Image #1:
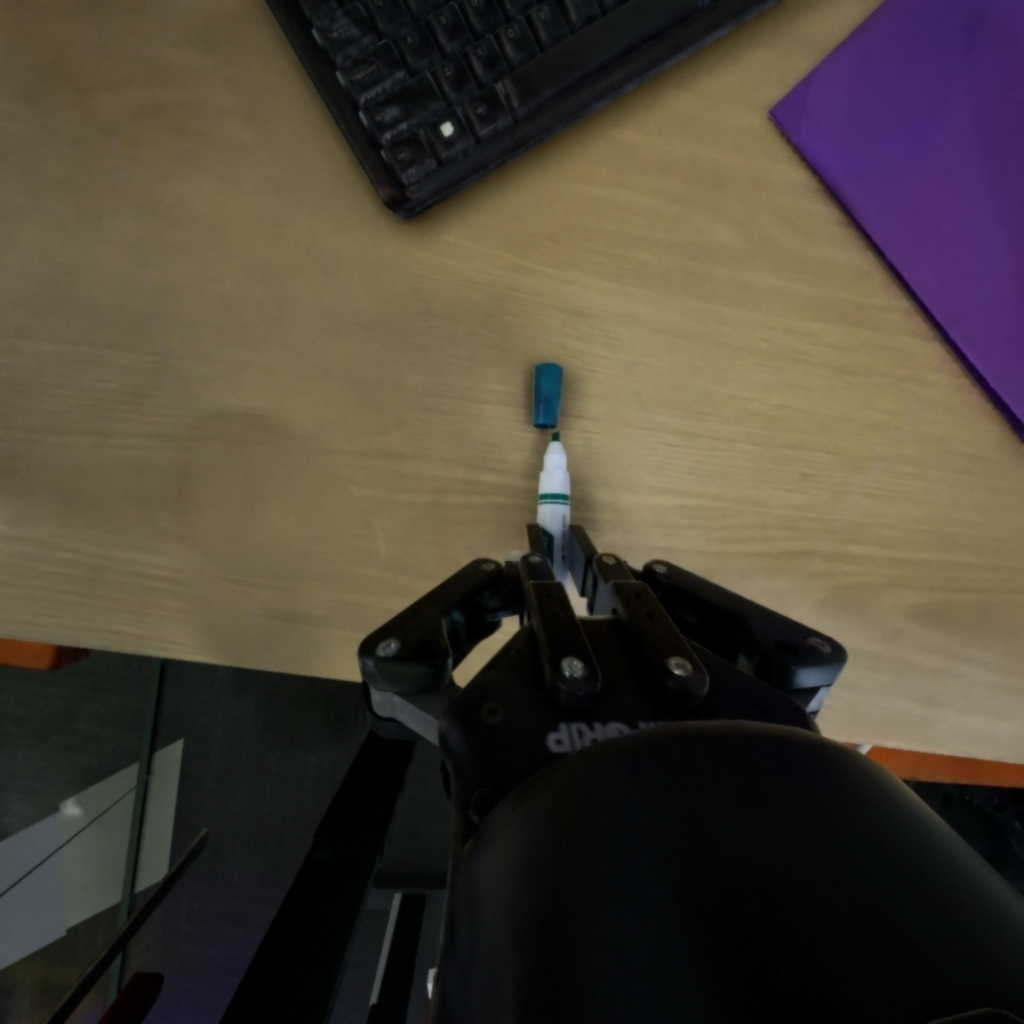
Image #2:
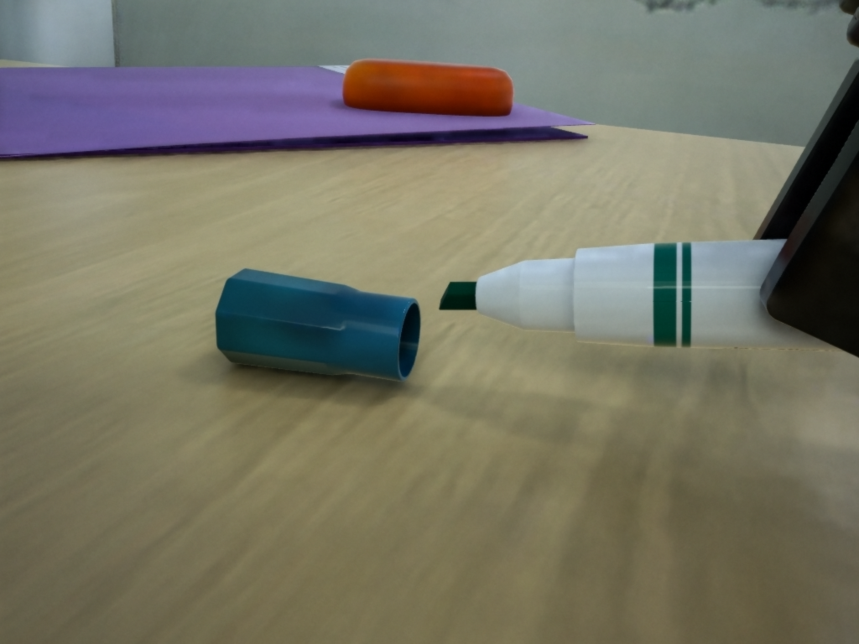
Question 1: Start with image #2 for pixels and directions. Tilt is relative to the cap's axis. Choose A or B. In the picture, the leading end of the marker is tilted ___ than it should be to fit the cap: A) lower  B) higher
A
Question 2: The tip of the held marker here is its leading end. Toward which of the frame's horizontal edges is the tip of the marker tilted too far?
Toward the bottom edge
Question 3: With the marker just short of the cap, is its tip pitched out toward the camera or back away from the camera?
Back away from the camera
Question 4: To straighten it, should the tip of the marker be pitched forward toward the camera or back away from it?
The tip should be pitched forward toward the camera.
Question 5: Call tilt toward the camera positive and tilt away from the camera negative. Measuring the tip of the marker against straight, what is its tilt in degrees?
-2.2°
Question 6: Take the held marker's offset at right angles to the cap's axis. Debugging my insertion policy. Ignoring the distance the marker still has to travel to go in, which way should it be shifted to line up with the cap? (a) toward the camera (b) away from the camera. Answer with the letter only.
a
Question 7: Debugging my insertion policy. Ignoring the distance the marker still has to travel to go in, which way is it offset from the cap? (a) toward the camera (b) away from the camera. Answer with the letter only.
b
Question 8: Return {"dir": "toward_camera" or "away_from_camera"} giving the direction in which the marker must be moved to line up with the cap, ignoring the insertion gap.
{"dir": "toward_camera"}
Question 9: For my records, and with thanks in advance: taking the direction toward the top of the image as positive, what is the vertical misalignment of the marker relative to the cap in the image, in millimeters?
+8 mm
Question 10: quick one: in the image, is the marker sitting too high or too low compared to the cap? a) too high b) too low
a
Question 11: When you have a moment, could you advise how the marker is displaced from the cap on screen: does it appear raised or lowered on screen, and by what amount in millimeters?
Raised, 8 mm
